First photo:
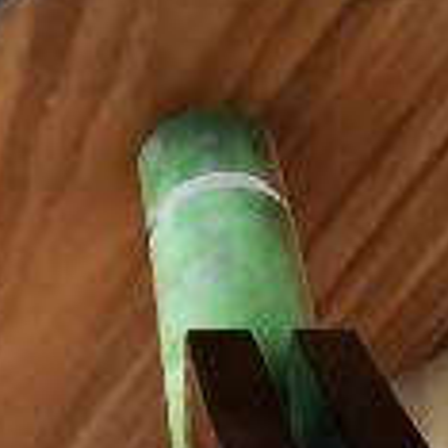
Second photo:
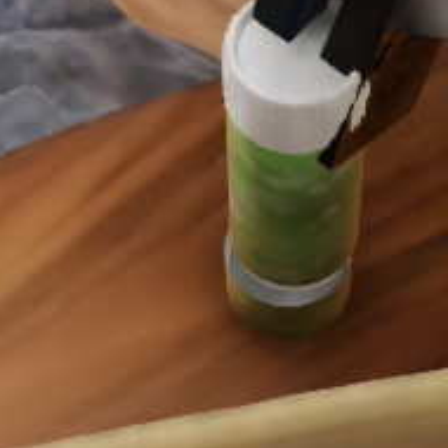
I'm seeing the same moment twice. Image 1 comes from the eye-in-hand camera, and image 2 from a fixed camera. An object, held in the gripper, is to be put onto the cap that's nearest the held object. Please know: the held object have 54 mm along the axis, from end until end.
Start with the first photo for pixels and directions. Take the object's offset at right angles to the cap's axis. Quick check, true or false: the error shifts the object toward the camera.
True
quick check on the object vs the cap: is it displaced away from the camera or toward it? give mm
toward the camera, 1.5 mm
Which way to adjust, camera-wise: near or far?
Far.
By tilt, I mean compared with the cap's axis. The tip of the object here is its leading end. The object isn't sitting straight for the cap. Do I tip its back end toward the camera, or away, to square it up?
Away
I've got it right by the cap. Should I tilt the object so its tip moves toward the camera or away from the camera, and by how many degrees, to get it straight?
Tip toward the camera, 4°
